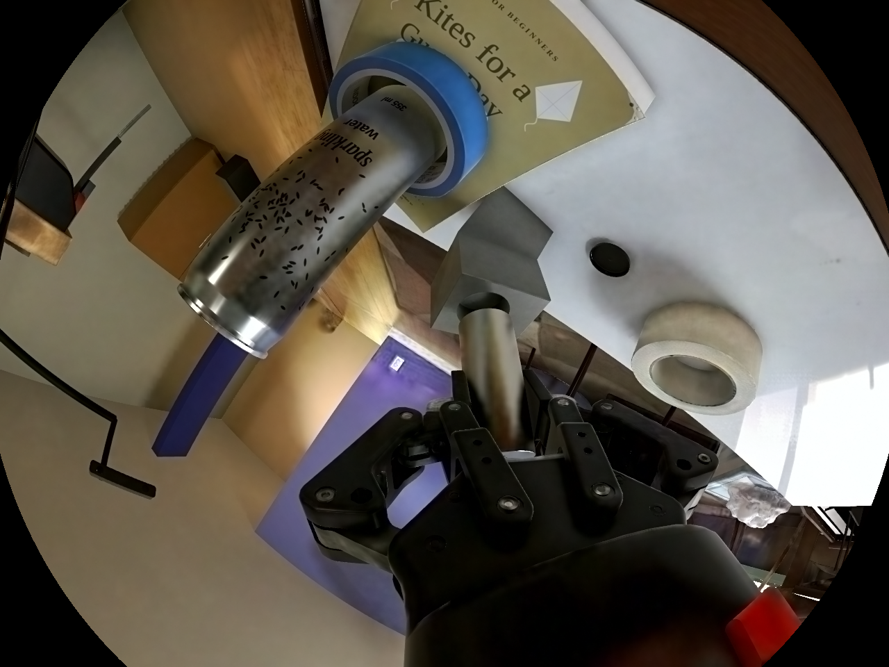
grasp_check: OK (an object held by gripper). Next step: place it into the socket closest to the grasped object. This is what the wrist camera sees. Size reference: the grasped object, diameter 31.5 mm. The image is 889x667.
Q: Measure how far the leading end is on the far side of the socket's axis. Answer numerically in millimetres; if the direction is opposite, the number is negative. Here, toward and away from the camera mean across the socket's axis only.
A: -7.2

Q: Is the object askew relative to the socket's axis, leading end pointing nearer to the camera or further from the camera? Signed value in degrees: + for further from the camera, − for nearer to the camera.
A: -3

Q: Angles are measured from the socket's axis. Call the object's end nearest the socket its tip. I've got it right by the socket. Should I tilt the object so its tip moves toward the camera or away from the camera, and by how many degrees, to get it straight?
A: Tip away from the camera, 3°

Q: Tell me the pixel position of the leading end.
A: [485, 325]

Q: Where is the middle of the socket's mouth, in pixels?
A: [483, 311]

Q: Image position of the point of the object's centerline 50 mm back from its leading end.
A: [496, 406]

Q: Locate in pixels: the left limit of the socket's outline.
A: [456, 314]

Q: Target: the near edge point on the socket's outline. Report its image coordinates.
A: [480, 292]

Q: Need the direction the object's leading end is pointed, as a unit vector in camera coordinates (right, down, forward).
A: [-0.04, -0.81, 0.58]

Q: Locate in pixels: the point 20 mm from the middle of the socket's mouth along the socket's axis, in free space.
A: [486, 336]

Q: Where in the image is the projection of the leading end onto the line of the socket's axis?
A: [486, 333]

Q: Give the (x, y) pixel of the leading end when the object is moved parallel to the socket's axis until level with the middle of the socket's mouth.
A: [482, 303]
